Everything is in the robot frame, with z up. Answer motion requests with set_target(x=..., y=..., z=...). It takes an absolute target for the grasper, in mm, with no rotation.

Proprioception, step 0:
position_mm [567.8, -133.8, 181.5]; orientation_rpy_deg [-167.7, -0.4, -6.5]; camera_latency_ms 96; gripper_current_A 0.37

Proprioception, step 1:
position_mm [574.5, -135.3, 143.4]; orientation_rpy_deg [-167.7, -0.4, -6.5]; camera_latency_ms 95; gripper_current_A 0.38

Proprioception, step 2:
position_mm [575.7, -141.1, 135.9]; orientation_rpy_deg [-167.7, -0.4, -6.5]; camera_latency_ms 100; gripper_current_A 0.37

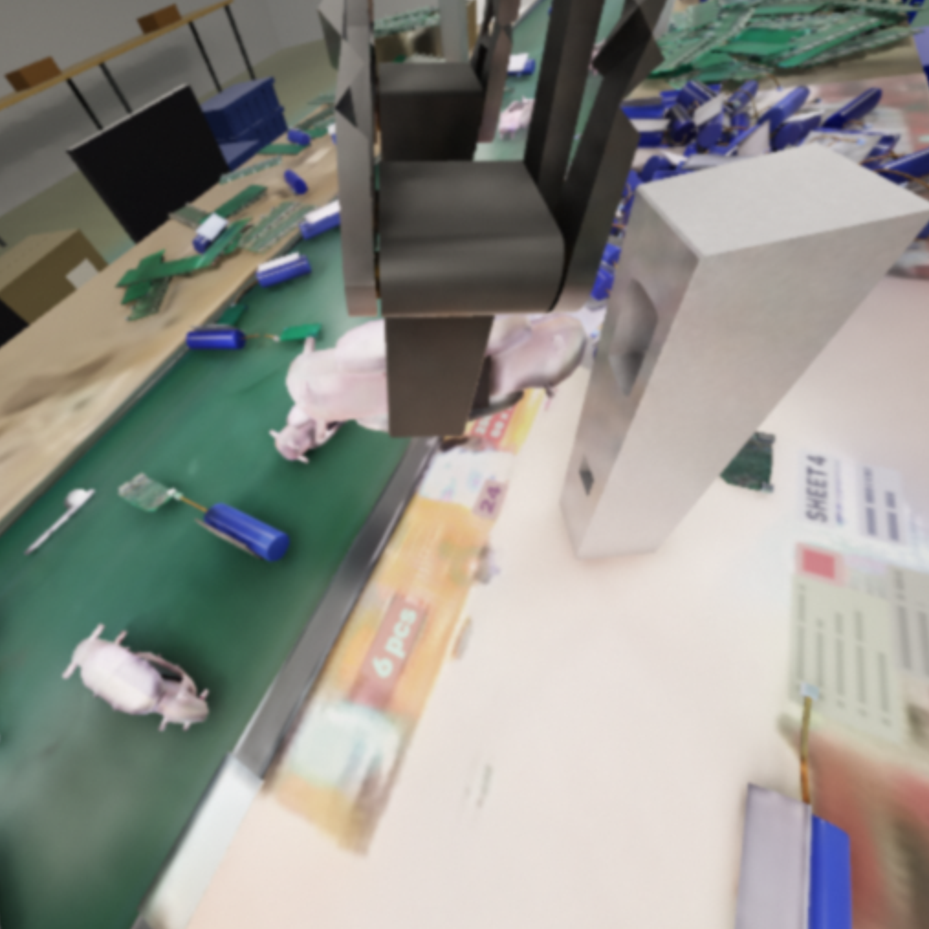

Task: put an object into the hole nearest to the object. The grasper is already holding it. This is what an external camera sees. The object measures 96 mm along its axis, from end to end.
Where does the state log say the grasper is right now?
[575.7, -141.1, 135.9]
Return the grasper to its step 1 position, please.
set_target(x=574.5, y=-135.3, z=143.4)
